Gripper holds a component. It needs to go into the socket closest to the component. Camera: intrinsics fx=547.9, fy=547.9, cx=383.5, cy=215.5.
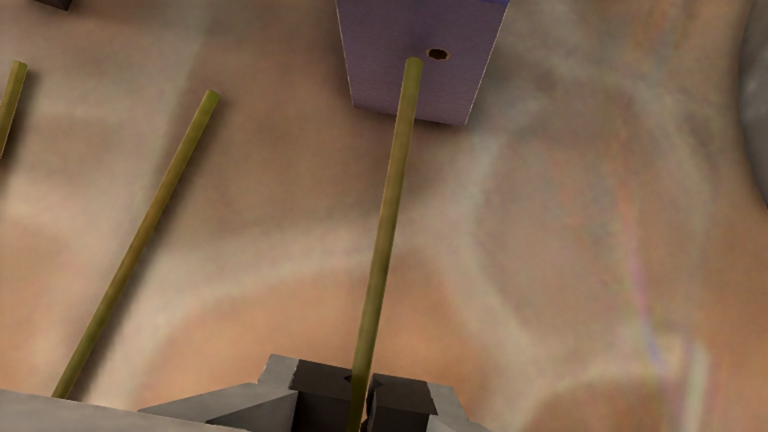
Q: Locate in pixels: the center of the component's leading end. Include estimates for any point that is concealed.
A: (414, 61)
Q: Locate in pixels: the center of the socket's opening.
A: (437, 54)
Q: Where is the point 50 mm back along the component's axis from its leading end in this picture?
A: (375, 282)
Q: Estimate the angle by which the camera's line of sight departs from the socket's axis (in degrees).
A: 61 degrees
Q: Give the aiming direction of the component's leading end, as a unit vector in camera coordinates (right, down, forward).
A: [0.17, -0.94, 0.29]
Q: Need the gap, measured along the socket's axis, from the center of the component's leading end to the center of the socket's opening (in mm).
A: 2.9 mm
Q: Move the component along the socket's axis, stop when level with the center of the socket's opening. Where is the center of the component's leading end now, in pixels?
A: (417, 49)
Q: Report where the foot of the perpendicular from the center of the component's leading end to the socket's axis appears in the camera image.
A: (435, 66)
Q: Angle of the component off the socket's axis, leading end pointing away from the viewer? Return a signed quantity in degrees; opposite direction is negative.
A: 5
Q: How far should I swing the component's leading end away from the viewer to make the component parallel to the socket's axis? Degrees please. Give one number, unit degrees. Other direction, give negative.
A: -5
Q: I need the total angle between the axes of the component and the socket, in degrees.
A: 5 degrees
